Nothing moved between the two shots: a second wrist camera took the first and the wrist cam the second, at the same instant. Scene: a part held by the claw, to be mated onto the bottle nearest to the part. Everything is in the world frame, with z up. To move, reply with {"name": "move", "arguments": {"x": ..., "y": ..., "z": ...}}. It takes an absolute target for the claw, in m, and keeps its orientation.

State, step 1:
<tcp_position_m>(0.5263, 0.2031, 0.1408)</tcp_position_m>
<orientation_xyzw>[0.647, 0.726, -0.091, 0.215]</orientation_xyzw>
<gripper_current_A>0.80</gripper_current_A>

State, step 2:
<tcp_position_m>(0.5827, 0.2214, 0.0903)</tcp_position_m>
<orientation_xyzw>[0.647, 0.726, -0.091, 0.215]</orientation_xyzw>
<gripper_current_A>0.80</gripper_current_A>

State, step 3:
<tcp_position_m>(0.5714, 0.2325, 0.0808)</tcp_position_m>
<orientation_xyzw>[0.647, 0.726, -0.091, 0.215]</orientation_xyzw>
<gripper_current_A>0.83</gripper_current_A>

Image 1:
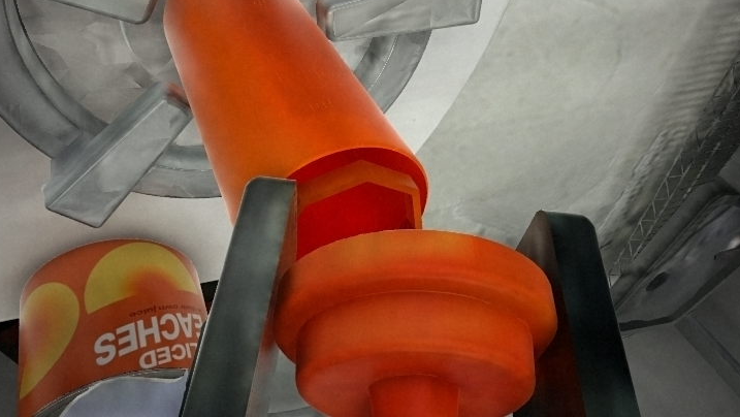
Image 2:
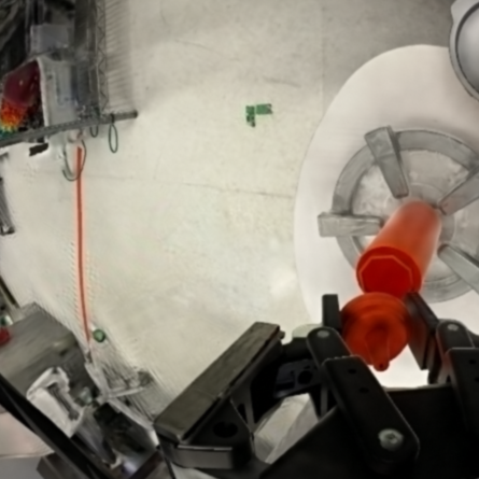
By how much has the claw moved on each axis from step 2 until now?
(-0.0113, 0.0111, -0.0095)
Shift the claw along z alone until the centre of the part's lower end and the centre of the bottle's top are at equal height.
{"name": "move", "arguments": {"x": 0.5714, "y": 0.2325, "z": 0.0583}}
